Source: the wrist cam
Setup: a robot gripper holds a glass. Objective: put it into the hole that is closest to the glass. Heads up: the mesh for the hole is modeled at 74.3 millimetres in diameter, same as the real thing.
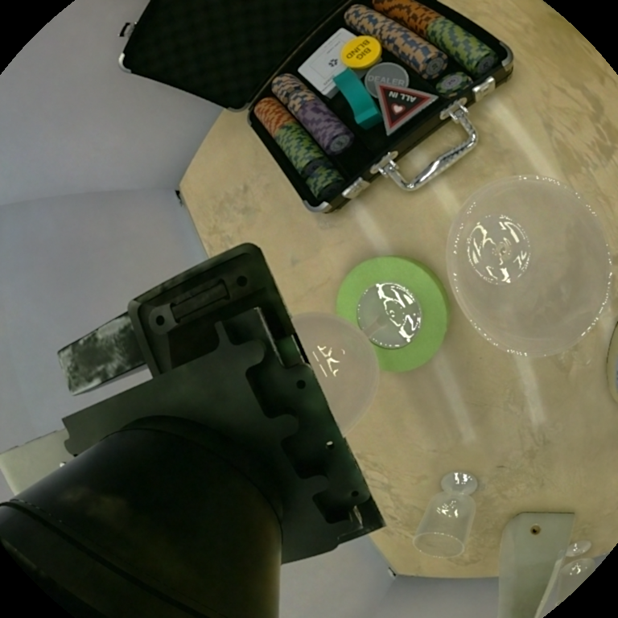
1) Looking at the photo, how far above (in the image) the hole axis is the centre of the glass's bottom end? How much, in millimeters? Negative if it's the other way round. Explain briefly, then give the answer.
Leading end at [389, 314], hole at [387, 317]
Gap along the axis ≈ 7.1 mm
Pushed straight in, it lands at [391, 313]
Its miss has a component of 5.1 px toward the top of the picture
Scale that way ≈ 0.9 px/mm
Offset = 5.1 / 0.9 = 5.7 mm
So: 5.7
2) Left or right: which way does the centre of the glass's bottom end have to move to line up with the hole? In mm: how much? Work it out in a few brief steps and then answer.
Leading end at [389, 314], hole at [387, 317]
Gap along the axis ≈ 7.1 mm
Pushed straight in, it lands at [391, 313]
Its miss has a component of 3.6 px right
Scale that way ≈ 0.89 px/mm
Offset = 3.6 / 0.89 = 4.0 mm
So: 4.0 mm left
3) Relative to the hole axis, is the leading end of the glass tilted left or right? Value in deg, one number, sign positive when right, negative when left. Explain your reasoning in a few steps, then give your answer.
Leading end at [389, 314]
50 mm back along its center line: [371, 330]
If it were straight, that would be at [369, 329]
The difference has a component of 1.3 px right
At about 1.06 px/mm, that's 1.3 / 1.06 = 1.2 mm
Its back end leans asin(1.2 / 50) = 1° that way, so its leading end points left
So: -1
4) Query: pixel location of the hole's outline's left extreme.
[356, 311]
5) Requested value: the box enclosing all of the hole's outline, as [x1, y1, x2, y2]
[356, 283, 420, 349]
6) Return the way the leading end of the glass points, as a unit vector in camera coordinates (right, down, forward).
[0.57, -0.25, 0.78]
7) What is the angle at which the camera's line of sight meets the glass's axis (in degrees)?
24
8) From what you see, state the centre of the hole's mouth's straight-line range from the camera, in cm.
29.0 cm
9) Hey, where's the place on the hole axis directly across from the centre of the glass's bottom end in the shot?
[384, 319]
